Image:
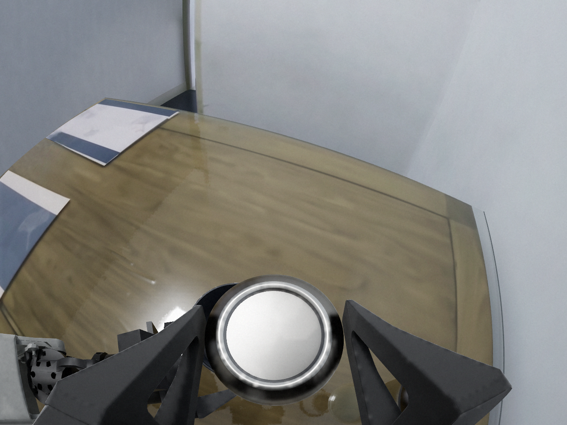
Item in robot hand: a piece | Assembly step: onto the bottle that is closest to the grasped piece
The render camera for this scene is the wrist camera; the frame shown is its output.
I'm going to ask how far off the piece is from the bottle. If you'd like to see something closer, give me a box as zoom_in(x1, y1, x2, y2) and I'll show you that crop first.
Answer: zoom_in(120, 125, 420, 425)
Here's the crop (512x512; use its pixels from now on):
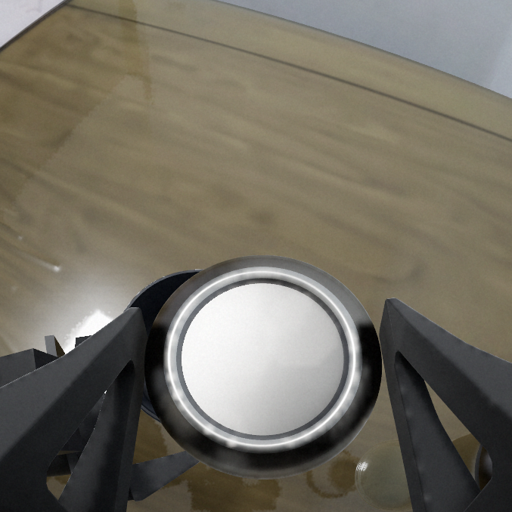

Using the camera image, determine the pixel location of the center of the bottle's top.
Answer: [199, 346]

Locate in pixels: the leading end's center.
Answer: [263, 365]

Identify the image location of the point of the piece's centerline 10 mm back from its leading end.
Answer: [262, 358]

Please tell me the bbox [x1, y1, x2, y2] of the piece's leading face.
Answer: [148, 263, 379, 478]

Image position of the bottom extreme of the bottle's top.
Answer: [193, 432]

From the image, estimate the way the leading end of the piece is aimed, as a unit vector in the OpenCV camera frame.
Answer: [-0.02, 0.65, 0.76]

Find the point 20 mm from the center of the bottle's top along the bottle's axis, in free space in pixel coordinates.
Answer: [196, 328]

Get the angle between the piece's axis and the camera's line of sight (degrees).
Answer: 11.3

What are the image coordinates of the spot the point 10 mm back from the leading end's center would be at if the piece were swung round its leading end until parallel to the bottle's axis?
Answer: [266, 357]

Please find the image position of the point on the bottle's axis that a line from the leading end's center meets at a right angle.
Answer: [195, 323]

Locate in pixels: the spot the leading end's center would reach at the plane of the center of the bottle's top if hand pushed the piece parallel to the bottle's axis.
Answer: [257, 381]

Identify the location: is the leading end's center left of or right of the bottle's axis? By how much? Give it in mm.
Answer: 19.5 mm right

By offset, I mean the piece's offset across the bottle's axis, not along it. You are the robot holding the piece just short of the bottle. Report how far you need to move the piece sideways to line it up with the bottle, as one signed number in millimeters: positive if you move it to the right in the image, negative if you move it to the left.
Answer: -19.5 mm

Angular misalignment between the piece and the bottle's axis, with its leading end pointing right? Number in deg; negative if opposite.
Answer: 5.2

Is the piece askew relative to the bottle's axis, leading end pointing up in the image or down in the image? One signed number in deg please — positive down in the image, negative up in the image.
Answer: -1.7

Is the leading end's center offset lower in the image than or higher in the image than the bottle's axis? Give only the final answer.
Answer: lower
